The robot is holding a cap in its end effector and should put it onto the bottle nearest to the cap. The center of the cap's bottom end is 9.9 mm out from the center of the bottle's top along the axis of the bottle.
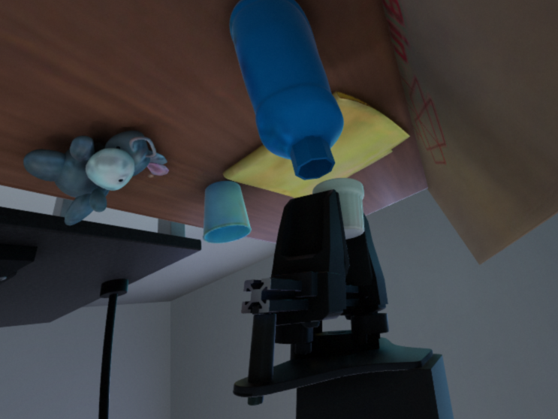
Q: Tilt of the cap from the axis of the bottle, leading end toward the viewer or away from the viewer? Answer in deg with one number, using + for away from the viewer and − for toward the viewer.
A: 0
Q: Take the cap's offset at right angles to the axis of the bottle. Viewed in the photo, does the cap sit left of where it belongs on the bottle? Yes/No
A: No
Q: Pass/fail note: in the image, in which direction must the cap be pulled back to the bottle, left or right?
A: Left
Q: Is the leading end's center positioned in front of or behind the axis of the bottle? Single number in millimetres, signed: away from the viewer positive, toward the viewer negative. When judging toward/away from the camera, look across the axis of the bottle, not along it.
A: 8.7
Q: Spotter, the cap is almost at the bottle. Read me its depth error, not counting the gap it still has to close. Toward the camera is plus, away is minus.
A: -8.7 mm
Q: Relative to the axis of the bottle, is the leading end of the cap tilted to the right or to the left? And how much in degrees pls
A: 11° right
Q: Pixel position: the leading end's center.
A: (337,188)
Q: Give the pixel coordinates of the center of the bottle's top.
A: (315,169)
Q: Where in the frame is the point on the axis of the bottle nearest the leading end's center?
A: (320,186)
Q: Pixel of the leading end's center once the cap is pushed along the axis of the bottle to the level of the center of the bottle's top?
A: (332,172)
